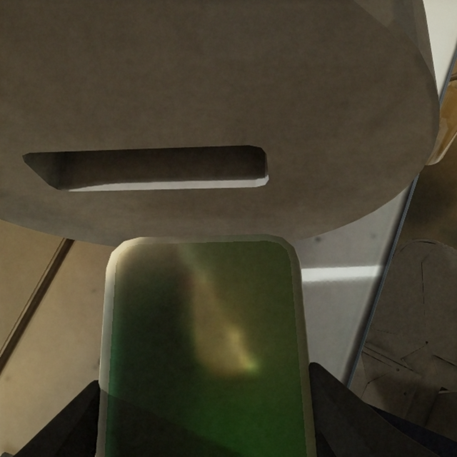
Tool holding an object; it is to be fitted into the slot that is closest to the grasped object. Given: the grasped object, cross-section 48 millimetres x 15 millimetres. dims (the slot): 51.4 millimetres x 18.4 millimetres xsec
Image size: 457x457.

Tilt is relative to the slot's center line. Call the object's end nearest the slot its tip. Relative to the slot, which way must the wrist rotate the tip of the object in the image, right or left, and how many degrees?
Right, 4 degrees

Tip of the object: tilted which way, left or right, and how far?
4° to the left

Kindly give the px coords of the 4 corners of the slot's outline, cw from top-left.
(14, 153), (265, 144), (269, 186), (56, 191)

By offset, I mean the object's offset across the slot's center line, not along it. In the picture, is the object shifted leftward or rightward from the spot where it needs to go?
It's shifted rightward.

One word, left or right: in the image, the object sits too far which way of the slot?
right

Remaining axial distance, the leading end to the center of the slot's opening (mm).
7.0 mm

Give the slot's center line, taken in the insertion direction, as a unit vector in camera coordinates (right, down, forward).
[0.03, -0.93, 0.36]

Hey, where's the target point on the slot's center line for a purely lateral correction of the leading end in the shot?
(145, 200)

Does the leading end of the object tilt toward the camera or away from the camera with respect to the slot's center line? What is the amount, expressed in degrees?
away, 1°

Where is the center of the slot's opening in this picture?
(148, 170)

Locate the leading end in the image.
(204, 241)

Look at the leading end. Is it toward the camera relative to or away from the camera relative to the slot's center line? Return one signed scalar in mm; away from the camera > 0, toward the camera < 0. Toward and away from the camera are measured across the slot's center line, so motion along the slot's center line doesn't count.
23.8

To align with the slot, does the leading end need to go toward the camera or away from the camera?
toward

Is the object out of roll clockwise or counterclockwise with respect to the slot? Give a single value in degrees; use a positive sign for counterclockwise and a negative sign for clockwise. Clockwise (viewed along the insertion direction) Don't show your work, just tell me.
-7

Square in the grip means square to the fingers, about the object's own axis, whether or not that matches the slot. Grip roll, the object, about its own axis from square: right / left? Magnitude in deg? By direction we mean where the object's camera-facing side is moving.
left, 1°

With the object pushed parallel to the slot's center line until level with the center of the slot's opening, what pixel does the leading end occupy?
(205, 216)
